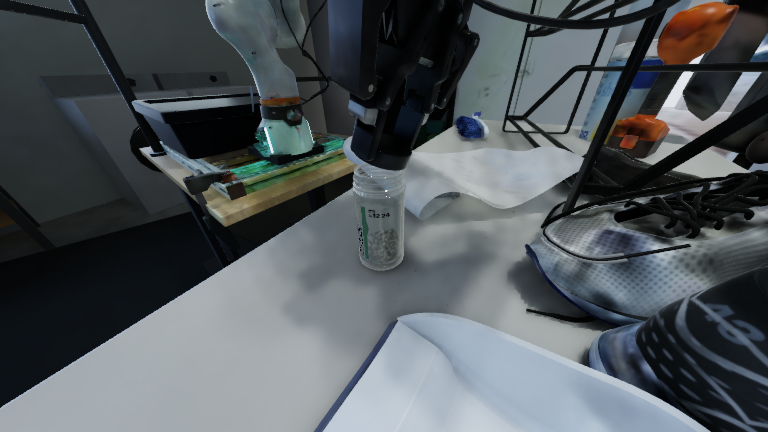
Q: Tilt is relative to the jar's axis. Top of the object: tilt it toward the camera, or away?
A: Away

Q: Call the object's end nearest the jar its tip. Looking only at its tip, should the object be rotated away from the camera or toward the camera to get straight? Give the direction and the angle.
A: Toward the camera, 5°

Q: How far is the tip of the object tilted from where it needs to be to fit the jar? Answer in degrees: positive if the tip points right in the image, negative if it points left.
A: -19°

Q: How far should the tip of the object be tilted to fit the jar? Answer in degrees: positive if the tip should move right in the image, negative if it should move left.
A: +19°

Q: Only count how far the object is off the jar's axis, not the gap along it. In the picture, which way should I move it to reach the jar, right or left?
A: left
